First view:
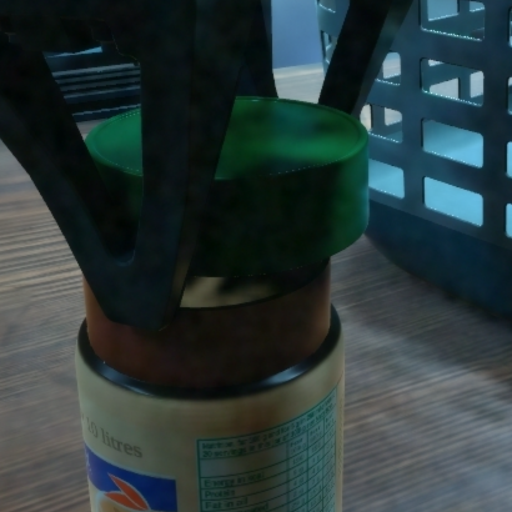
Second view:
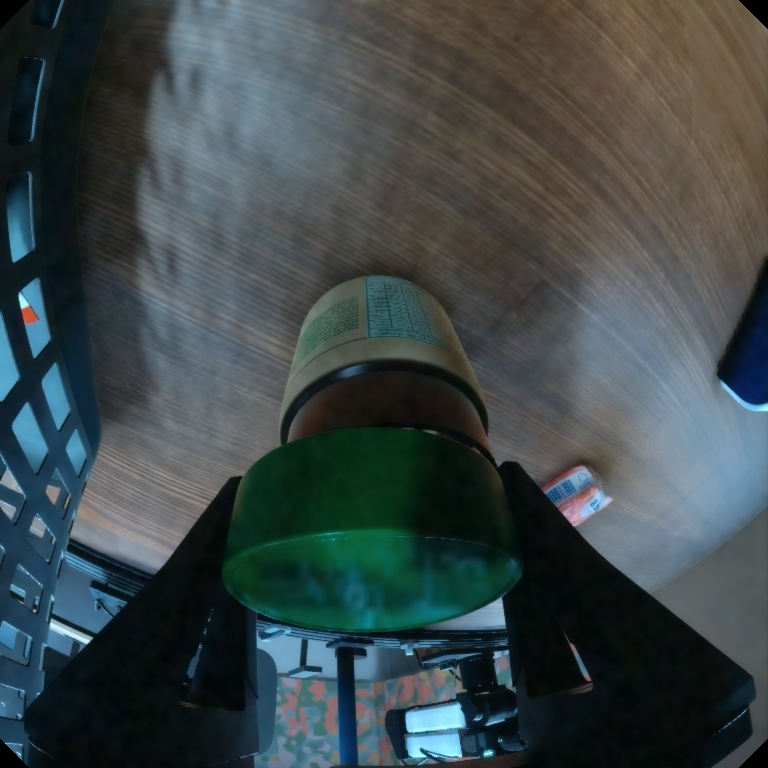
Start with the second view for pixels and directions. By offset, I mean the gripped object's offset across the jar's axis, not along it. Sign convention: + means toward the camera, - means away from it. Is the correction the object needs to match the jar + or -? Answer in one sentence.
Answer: The correction is -.
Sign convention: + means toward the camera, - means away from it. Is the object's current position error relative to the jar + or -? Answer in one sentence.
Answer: The error is +.
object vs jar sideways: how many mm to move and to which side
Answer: 5 mm, right
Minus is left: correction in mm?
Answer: 5 mm
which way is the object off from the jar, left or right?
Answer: left
